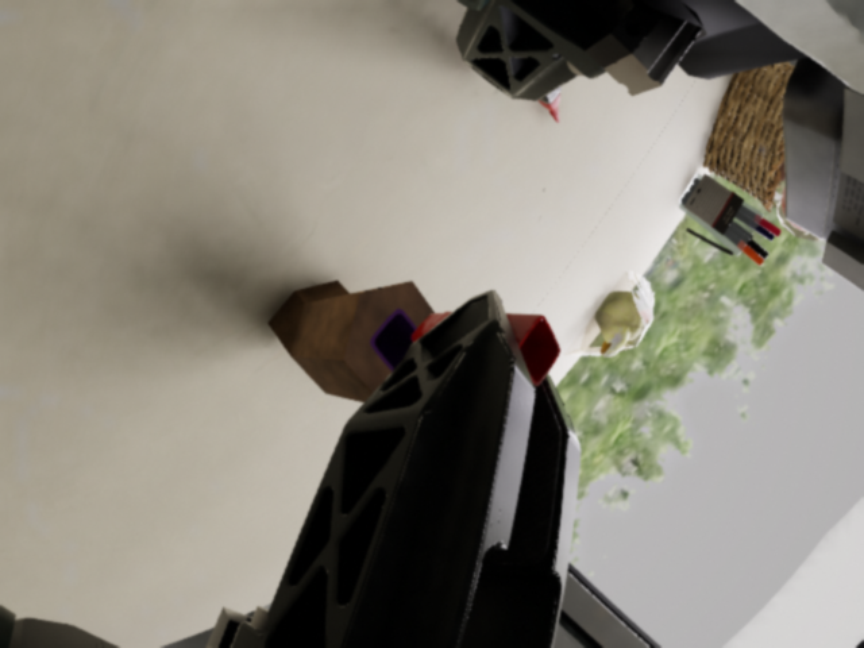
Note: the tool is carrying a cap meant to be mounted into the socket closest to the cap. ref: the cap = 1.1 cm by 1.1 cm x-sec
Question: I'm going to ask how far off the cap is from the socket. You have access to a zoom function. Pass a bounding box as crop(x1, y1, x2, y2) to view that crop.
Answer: crop(320, 220, 570, 470)
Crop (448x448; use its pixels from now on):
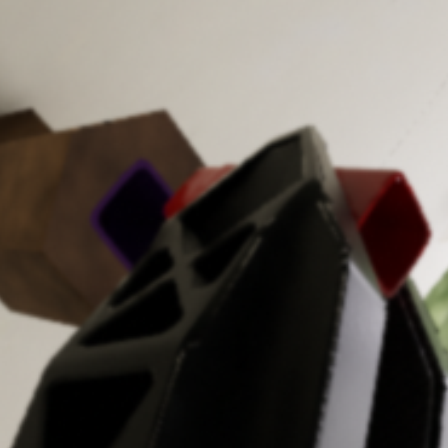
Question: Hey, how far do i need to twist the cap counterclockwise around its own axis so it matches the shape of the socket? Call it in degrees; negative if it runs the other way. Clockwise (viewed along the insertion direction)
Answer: 1
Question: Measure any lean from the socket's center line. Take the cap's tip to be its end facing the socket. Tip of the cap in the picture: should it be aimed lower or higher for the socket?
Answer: lower
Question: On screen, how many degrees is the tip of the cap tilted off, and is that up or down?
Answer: 5°, up
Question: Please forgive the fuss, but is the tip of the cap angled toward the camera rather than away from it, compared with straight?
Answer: No
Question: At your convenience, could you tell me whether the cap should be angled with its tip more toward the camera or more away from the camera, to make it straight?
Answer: Toward
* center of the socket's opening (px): (142, 219)
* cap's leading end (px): (197, 211)
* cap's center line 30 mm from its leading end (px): (359, 230)
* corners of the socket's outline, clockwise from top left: (142, 161), (187, 220), (141, 277), (93, 218)
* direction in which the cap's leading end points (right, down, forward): [-0.60, -0.04, 0.80]
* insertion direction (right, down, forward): [-0.65, 0.04, 0.76]
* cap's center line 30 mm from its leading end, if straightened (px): (369, 207)
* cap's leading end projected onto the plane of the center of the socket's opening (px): (149, 212)
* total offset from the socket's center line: 1.8 mm
